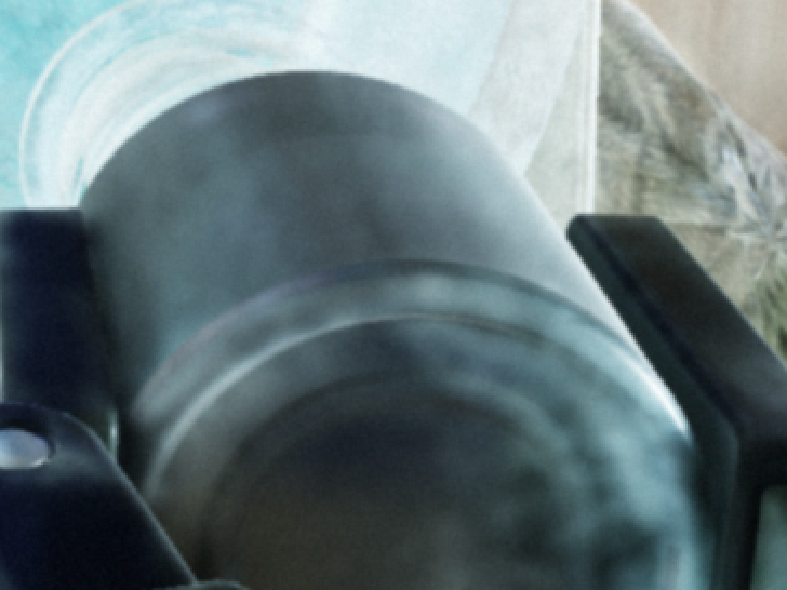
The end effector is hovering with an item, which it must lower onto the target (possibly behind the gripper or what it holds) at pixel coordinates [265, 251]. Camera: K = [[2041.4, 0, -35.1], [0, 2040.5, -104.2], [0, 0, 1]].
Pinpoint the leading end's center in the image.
[305, 302]

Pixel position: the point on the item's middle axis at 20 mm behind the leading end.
[348, 408]

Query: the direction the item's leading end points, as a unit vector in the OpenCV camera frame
[0.00, -0.21, 0.98]

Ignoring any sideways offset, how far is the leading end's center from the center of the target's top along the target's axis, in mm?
20 mm

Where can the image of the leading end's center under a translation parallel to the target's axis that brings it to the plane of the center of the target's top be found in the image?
[266, 248]

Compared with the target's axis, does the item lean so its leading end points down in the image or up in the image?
Up

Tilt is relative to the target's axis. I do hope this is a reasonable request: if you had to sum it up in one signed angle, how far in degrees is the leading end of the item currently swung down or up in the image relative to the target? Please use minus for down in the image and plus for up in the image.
+9°

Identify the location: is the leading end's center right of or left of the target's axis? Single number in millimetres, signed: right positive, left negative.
0

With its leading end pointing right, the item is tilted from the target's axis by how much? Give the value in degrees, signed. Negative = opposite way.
1
